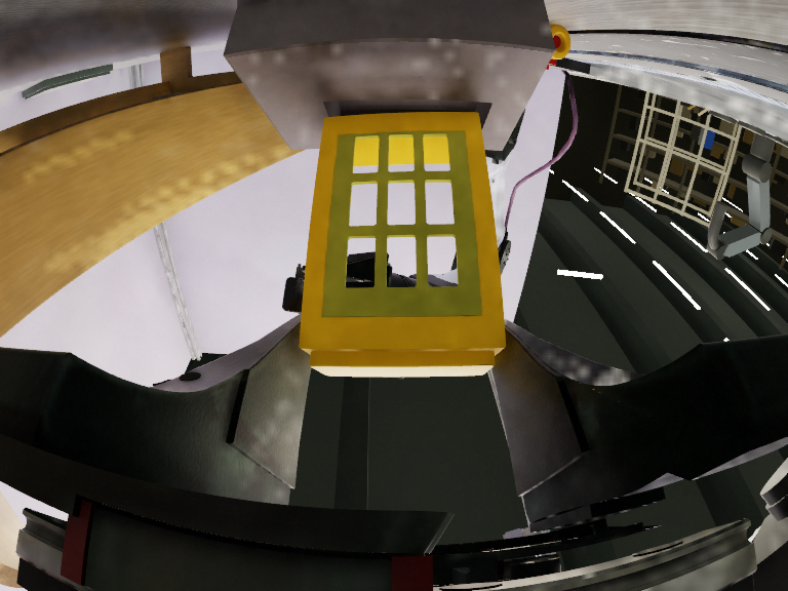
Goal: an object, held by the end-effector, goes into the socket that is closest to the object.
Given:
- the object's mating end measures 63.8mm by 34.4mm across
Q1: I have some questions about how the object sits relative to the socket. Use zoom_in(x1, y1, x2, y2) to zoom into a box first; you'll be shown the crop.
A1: zoom_in(190, 60, 580, 450)
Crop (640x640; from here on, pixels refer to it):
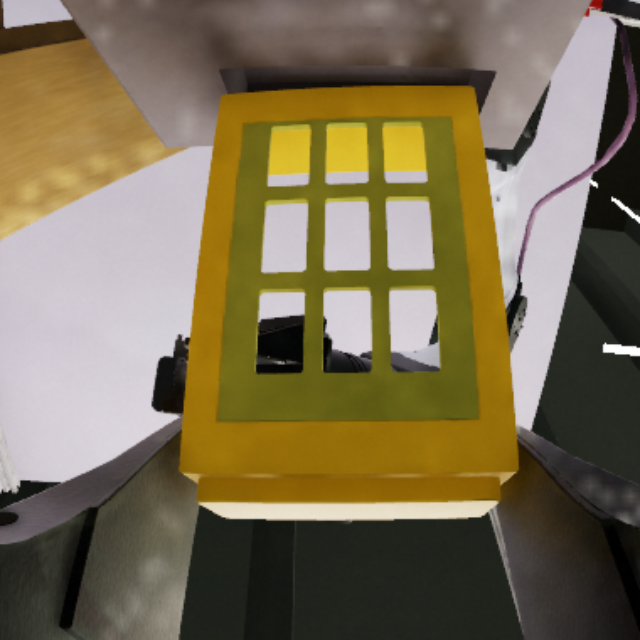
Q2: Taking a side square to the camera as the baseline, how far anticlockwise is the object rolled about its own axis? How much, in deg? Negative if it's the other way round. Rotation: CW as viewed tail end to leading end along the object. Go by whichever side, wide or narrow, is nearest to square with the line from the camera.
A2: 3
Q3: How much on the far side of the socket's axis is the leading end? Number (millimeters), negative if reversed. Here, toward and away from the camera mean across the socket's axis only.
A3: 4
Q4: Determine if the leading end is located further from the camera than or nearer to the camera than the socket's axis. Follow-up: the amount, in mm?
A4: Further, 4 mm
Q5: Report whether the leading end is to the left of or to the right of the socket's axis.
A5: Left
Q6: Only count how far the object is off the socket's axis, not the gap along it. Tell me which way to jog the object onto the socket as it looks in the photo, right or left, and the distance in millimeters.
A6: Right, 2 millimeters
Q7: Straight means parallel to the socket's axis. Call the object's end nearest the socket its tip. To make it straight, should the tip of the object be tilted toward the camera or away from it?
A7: The tip should be tilted 15° toward the camera.
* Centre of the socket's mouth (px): (357, 102)
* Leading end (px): (348, 130)
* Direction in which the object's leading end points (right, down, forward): [0.01, -0.95, 0.31]
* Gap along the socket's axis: 7 mm
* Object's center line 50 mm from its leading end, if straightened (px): (345, 311)
